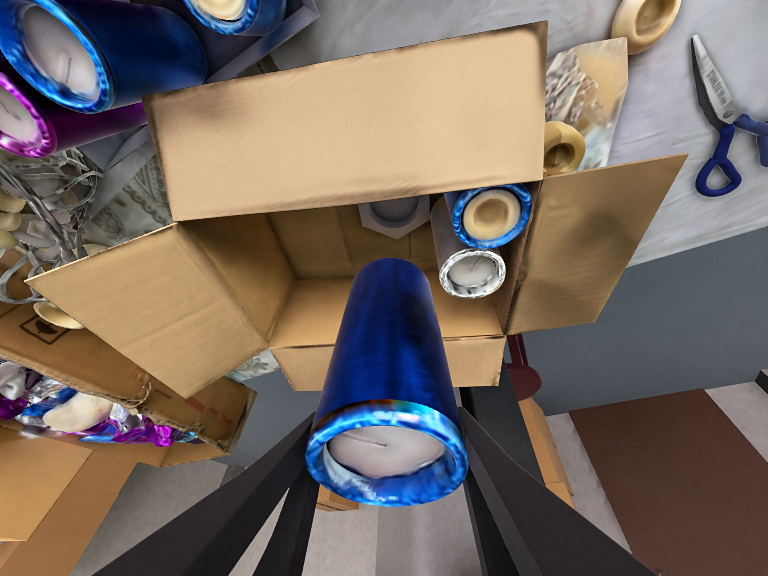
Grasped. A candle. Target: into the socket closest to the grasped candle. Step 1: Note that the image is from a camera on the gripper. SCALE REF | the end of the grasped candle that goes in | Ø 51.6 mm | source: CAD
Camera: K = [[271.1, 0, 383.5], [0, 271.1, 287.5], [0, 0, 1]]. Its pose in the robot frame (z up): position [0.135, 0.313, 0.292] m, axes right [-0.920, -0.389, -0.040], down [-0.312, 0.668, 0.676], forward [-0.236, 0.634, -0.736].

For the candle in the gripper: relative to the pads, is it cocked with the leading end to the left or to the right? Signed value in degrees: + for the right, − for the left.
0
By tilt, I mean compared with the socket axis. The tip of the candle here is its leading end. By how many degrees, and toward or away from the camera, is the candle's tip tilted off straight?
13 degrees, away from the camera.
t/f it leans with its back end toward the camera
true
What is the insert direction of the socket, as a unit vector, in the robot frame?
[0.00, 0.00, -1.00]
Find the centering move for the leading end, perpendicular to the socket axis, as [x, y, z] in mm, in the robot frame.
[-0.5, 0.7, 0.0]
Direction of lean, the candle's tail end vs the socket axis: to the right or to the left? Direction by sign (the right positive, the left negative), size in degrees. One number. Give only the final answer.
0
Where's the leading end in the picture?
(390, 292)
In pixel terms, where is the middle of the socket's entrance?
(393, 204)
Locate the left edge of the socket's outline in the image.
(367, 204)
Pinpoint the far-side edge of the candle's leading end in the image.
(389, 324)
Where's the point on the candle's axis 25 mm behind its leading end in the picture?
(390, 314)
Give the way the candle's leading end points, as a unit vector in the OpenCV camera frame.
[0.03, -0.49, 0.87]
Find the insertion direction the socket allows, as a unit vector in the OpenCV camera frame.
[0.04, -0.68, 0.74]
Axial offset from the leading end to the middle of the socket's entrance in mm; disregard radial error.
130 mm
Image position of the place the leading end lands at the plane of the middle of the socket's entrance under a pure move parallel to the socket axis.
(393, 204)
